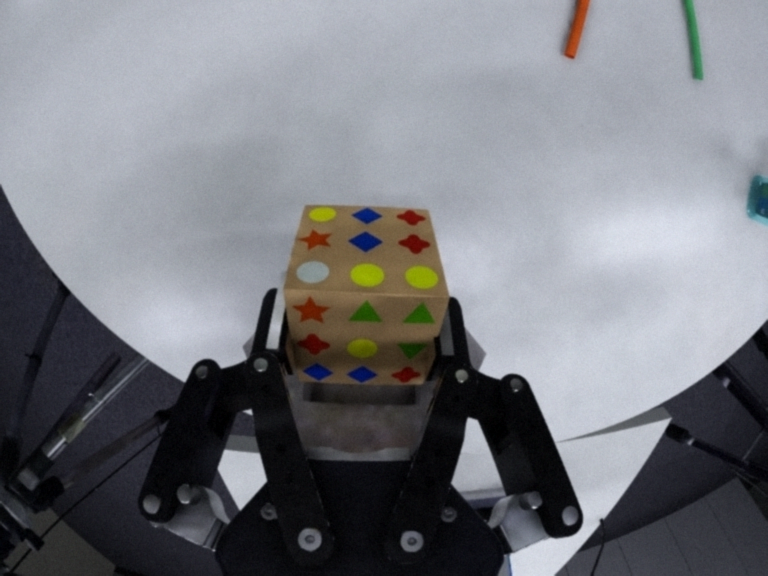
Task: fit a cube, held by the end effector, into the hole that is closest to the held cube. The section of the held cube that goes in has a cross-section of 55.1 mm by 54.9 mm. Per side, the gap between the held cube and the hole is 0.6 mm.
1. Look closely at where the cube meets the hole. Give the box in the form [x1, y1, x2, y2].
[240, 190, 510, 460]
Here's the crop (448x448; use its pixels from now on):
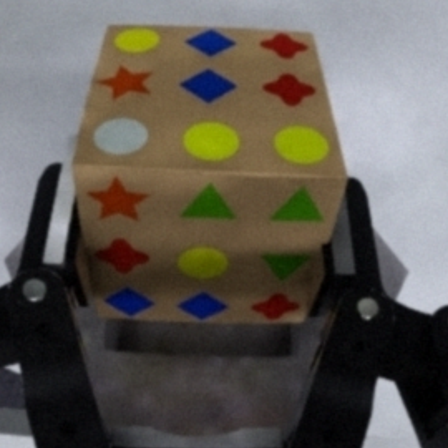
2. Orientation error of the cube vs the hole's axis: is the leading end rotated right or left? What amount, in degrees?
Left, 1°
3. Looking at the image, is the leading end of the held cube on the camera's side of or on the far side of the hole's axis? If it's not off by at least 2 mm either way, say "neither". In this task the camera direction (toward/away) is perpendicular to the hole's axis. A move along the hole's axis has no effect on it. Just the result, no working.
neither
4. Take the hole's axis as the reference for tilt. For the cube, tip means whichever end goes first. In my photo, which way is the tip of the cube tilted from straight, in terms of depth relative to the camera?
Toward the camera
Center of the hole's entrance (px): (205, 268)
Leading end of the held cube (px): (204, 243)
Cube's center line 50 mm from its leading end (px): (206, 102)
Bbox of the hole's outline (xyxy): [102, 191, 302, 356]
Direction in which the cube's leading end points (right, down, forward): [-0.05, 0.73, 0.69]
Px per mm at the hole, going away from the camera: 2.9
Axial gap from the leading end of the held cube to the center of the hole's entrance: 13 mm
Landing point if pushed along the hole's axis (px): (204, 266)
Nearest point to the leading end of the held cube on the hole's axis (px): (205, 245)
